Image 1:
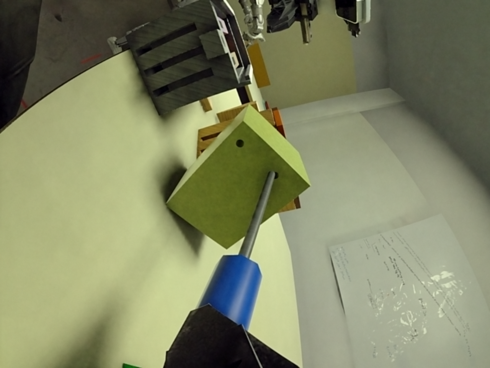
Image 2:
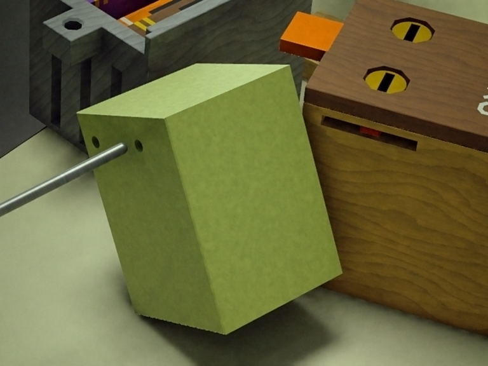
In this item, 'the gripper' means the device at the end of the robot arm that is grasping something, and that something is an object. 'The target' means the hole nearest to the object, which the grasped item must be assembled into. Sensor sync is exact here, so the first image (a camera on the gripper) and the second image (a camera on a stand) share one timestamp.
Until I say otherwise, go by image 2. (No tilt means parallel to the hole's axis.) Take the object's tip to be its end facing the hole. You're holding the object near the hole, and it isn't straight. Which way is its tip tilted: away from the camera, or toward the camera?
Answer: toward
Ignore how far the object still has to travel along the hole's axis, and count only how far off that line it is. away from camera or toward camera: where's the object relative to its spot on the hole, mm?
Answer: away from camera, 3.4 mm
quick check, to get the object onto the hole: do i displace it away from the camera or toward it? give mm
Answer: toward the camera, 3.4 mm
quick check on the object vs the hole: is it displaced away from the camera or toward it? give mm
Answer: away from the camera, 3.4 mm
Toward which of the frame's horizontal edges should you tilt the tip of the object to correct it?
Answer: Toward the bottom edge
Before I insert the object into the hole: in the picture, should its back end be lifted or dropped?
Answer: Lifted
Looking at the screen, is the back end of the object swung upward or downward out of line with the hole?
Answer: downward
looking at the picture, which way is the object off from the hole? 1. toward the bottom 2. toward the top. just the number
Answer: 2
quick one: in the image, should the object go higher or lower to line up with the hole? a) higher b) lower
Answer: b
